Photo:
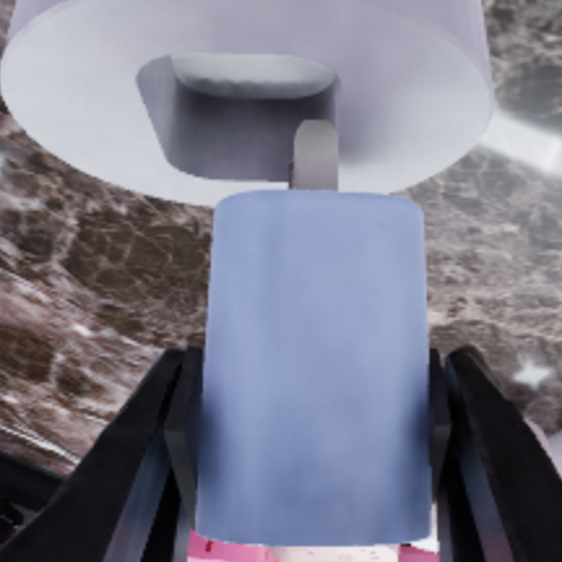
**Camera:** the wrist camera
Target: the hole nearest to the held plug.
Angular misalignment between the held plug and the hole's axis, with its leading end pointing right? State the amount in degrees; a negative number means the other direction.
1

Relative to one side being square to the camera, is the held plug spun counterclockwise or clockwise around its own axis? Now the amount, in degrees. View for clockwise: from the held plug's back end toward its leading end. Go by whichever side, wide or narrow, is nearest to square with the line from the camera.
5° clockwise

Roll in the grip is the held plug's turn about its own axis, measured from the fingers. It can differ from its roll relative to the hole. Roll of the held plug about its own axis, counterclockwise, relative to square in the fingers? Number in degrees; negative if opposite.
-5

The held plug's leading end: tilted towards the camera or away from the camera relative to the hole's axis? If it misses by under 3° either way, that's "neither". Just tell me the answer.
neither

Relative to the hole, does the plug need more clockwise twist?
No.
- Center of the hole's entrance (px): (244, 128)
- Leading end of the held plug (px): (312, 138)
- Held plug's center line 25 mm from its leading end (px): (309, 297)
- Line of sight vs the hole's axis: 64°
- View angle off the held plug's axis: 66°
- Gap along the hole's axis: 1.5 mm
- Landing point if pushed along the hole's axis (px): (312, 130)
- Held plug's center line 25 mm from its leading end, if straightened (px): (311, 297)
